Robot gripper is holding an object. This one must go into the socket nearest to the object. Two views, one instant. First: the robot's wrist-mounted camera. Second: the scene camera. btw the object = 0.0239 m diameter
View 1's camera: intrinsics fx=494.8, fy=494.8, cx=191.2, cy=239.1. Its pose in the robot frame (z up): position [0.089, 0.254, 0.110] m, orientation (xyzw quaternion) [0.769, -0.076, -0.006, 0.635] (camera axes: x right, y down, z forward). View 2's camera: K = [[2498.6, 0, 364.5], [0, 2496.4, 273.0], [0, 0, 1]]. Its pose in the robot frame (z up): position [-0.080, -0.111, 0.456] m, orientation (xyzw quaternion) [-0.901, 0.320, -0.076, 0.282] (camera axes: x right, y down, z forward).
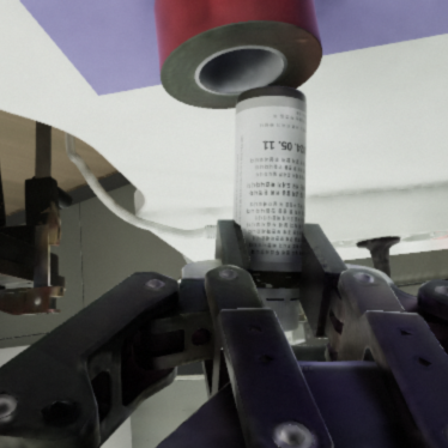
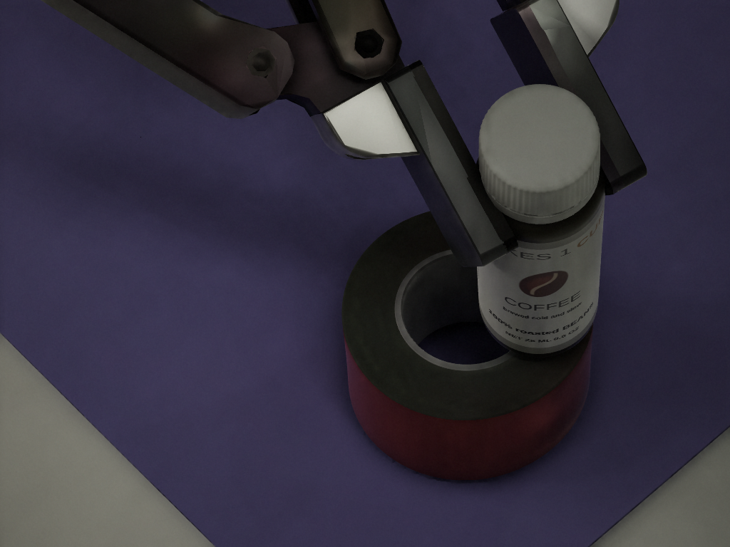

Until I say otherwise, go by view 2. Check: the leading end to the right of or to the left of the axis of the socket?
right

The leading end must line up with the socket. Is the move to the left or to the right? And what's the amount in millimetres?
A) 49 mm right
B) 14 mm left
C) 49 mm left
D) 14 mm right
B

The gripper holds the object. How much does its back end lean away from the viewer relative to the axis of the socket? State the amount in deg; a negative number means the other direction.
-11.1

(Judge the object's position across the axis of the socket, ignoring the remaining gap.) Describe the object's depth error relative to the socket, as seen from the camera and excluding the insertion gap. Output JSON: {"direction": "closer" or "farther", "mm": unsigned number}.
{"direction": "closer", "mm": 2}

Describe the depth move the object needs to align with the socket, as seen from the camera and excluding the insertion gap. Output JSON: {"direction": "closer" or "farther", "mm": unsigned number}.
{"direction": "farther", "mm": 2}

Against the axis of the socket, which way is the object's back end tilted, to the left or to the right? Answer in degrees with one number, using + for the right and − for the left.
-0.7
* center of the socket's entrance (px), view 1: (240, 72)
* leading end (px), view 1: (271, 96)
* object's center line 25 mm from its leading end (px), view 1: (269, 169)
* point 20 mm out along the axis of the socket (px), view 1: (247, 130)
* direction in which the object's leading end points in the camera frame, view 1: [0.03, -1.00, 0.04]
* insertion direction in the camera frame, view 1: [-0.09, -0.98, 0.19]
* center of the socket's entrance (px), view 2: (467, 307)
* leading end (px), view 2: (538, 305)
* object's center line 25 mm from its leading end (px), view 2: (538, 256)
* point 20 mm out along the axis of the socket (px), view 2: (466, 252)
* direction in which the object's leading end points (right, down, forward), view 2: [0.06, 0.39, 0.92]
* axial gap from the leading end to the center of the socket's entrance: 4 mm
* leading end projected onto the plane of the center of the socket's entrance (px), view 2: (538, 316)
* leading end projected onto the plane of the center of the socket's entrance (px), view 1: (269, 84)
